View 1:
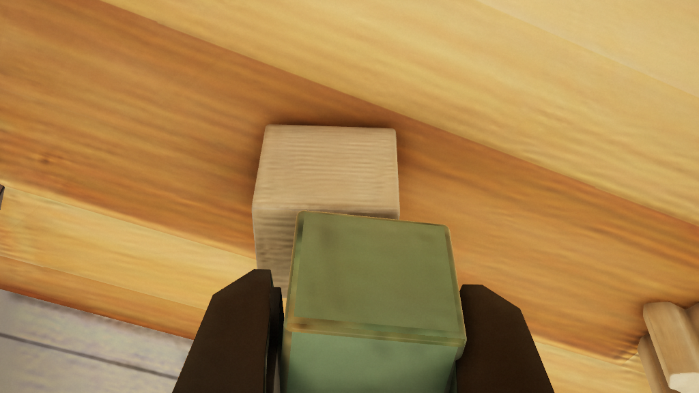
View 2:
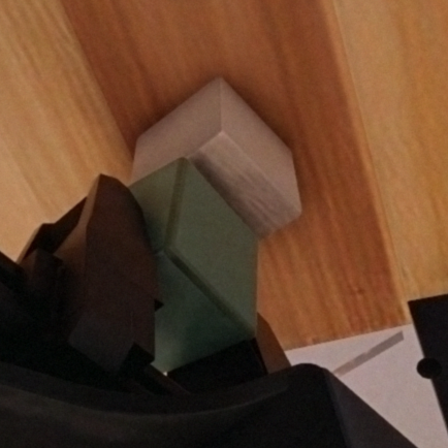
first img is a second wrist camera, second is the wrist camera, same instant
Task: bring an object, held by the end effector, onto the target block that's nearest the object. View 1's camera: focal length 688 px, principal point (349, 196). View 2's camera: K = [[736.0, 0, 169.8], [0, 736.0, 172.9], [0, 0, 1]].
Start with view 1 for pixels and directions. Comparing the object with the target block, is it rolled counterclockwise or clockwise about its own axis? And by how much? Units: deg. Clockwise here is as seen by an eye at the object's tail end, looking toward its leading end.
4.7° clockwise

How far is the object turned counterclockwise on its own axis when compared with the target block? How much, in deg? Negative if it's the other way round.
-4.7

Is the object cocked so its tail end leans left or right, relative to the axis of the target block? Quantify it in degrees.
0.4° left

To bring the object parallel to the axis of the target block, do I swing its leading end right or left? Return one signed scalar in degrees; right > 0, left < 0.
-0.4

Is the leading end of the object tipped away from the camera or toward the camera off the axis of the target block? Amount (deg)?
5.9° away

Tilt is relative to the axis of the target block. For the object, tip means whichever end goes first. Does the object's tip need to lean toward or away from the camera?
It needs to lean toward the camera.

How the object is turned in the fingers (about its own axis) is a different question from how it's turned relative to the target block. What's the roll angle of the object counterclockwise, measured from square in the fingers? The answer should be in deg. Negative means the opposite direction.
-5.4

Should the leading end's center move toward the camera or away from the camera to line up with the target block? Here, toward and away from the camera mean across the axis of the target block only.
Away

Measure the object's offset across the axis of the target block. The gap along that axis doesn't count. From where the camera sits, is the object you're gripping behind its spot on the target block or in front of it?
In front

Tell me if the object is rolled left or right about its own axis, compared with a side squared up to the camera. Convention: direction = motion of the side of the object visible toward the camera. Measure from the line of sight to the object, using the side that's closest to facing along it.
Right
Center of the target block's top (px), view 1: (325, 259)
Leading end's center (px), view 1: (364, 271)
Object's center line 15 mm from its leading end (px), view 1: (364, 328)
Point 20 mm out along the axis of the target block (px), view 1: (320, 336)
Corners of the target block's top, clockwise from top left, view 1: (249, 208), (401, 213), (390, 304), (258, 300)
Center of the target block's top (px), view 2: (215, 208)
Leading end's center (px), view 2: (170, 224)
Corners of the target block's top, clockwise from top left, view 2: (125, 201), (222, 131), (304, 215), (209, 275)
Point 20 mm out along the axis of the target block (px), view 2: (216, 264)
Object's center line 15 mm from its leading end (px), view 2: (162, 272)
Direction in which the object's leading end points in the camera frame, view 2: [0.11, -0.62, 0.78]
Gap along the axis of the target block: 8.7 mm
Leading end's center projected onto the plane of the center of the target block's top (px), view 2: (171, 201)
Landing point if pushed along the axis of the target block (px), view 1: (364, 240)

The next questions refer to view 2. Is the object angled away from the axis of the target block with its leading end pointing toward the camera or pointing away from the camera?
Toward

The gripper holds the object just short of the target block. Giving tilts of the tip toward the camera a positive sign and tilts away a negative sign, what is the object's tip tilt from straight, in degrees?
+4.3°

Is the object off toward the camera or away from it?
toward
